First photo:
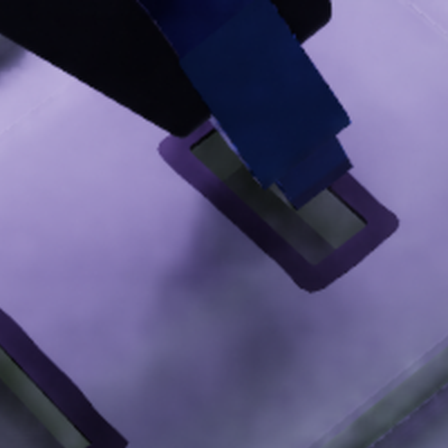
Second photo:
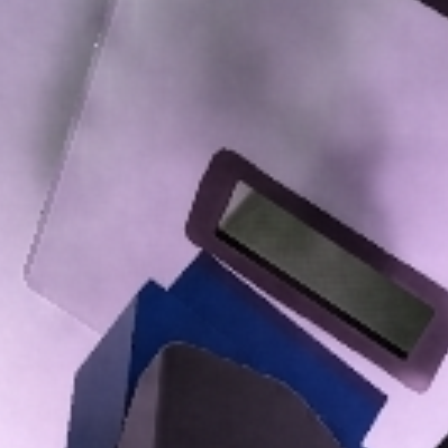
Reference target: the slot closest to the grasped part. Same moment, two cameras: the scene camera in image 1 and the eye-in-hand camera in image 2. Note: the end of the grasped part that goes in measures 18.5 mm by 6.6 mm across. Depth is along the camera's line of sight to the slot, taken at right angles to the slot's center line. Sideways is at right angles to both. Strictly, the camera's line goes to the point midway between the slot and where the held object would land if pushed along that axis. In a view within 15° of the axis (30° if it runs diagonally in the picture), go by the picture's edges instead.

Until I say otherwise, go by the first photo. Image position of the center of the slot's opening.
[276, 184]

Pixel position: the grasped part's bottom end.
[272, 123]

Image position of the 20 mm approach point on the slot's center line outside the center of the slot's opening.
[275, 63]

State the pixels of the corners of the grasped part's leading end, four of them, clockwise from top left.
[194, 81], [248, 38], [353, 167], [296, 211]

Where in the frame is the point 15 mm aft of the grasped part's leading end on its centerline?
[227, 50]

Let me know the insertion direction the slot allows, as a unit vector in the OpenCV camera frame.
[0.18, 0.37, 0.91]

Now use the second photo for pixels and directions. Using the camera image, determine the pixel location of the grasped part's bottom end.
[273, 350]

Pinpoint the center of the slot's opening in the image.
[322, 271]

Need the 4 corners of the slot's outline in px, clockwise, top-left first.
[236, 177], [437, 310], [405, 363], [211, 234]

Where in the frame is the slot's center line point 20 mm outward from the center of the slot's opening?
[196, 425]

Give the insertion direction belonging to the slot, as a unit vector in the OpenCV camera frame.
[0.46, -0.58, 0.67]

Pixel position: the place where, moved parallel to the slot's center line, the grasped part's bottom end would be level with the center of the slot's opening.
[330, 280]

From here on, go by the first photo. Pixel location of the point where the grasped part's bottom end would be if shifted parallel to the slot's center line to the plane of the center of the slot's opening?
[273, 177]

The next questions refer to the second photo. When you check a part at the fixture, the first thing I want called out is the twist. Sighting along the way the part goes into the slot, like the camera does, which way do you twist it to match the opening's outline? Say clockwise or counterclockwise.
counterclockwise

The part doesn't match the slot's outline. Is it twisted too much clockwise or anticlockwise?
clockwise

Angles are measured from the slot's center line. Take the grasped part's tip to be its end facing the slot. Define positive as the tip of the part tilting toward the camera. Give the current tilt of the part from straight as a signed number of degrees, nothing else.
-17

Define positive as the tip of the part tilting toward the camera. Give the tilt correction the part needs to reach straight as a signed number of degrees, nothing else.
17

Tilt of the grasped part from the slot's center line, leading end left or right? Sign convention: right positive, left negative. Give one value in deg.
-2

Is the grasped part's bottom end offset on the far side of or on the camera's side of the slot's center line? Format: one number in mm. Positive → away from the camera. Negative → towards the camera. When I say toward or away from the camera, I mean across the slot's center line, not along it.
0

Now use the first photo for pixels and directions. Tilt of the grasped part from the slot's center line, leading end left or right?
Right

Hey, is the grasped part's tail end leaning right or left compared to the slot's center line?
Left

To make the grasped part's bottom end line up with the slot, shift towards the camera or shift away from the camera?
Towards
